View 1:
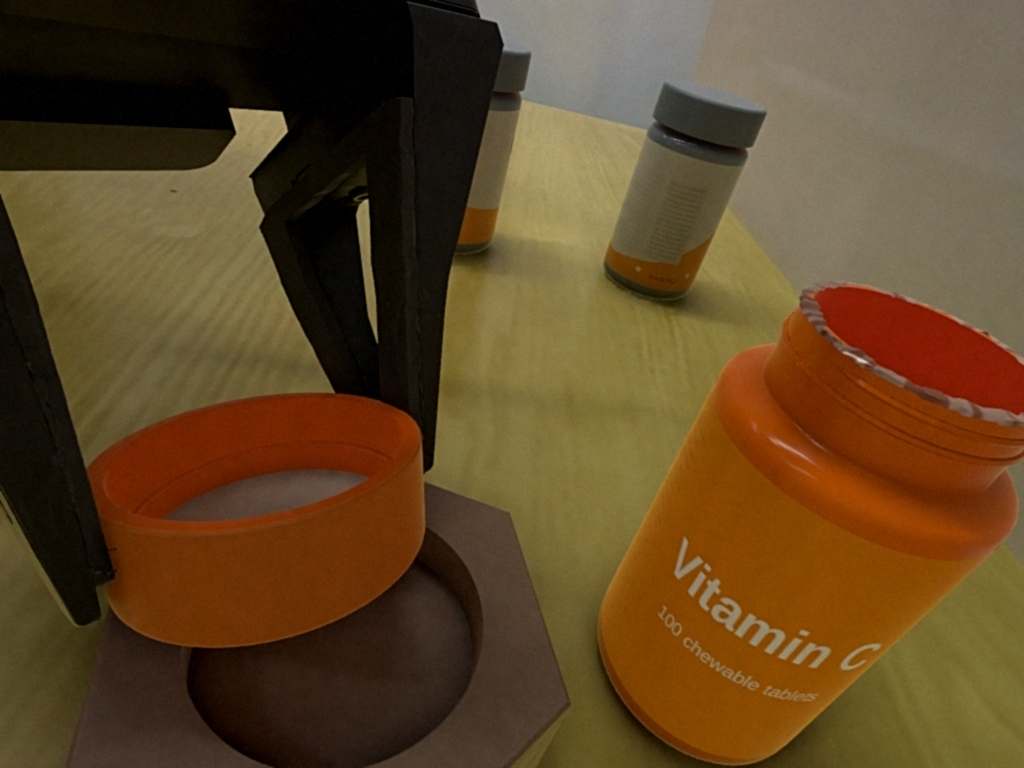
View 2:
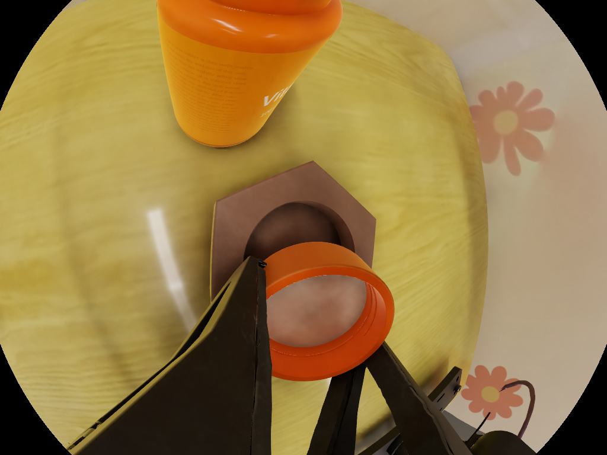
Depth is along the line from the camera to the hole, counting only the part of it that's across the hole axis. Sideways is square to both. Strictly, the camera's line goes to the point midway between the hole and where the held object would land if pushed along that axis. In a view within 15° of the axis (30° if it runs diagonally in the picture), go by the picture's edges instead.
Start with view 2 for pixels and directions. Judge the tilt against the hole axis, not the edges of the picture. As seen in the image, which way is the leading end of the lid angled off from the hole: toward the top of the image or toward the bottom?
top

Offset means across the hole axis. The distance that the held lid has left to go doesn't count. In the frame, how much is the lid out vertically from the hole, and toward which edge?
12 mm, toward the bottom edge

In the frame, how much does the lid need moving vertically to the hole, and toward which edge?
12 mm, toward the top edge

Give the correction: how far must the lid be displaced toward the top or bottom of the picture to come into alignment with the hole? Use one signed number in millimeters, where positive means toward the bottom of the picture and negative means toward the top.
-12 mm

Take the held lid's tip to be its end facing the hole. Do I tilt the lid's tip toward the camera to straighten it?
Yes.

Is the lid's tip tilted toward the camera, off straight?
No.
